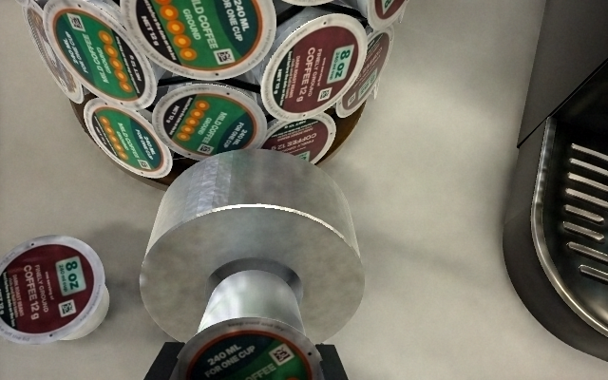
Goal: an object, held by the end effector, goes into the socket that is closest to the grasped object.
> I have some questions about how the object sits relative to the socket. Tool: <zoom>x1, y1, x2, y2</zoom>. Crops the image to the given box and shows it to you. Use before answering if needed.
<zoom>140, 170, 350, 380</zoom>
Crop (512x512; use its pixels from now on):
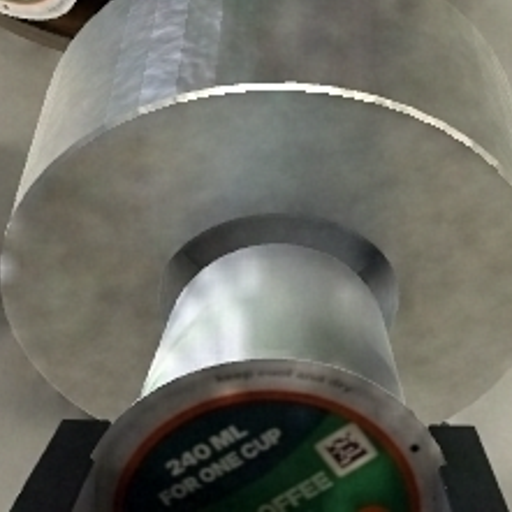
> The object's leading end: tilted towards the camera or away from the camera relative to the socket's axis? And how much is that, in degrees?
Away, 16.0 degrees
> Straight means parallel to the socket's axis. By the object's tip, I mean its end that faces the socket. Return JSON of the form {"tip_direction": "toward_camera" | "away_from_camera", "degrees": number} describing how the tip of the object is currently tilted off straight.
{"tip_direction": "away_from_camera", "degrees": 16.0}
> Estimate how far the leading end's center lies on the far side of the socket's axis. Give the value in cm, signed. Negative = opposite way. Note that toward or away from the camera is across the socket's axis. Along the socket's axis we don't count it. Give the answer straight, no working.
0.1
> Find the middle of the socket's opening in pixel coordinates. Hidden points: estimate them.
[279, 300]
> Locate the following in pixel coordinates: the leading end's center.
[277, 332]
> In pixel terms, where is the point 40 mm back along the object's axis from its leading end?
[269, 496]
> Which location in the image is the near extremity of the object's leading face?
[280, 239]
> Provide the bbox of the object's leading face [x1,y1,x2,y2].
[172, 240, 381, 419]
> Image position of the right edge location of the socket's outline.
[399, 301]
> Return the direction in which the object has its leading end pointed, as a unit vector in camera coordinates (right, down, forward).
[-0.07, -0.34, 0.94]
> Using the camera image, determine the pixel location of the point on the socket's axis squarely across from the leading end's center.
[278, 329]
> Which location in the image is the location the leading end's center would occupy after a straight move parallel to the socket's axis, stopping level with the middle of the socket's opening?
[278, 303]
